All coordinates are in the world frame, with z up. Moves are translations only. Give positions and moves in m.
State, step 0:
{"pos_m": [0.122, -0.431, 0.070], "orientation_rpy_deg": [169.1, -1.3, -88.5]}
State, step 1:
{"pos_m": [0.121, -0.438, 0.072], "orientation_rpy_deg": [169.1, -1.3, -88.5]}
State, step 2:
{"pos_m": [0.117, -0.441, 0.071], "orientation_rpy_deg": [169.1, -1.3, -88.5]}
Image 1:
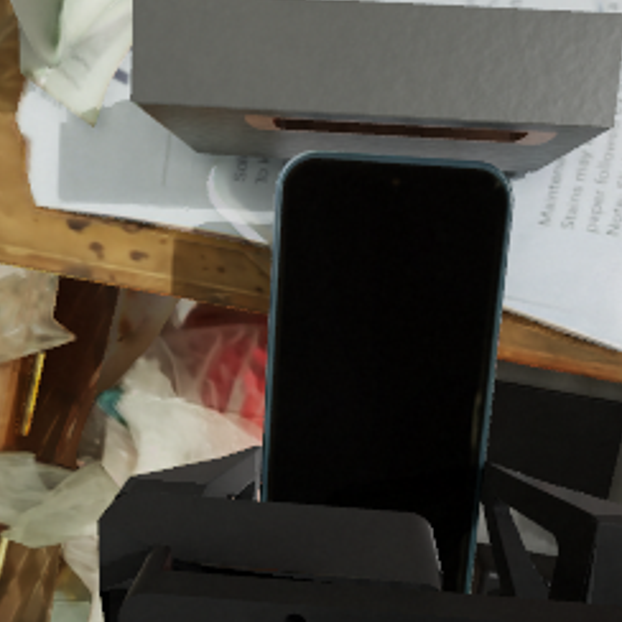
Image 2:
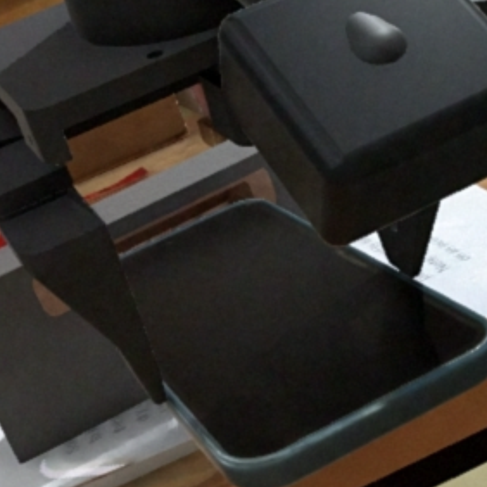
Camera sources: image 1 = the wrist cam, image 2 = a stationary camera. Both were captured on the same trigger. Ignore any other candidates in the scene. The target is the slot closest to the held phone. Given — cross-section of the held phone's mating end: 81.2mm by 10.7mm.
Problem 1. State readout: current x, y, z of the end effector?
[0.117, -0.441, 0.071]

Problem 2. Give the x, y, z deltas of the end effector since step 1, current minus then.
[-0.004, -0.003, -0.001]

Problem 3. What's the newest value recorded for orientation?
[169.1, -1.3, -88.5]

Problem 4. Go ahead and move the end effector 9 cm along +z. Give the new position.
[0.117, -0.441, 0.161]
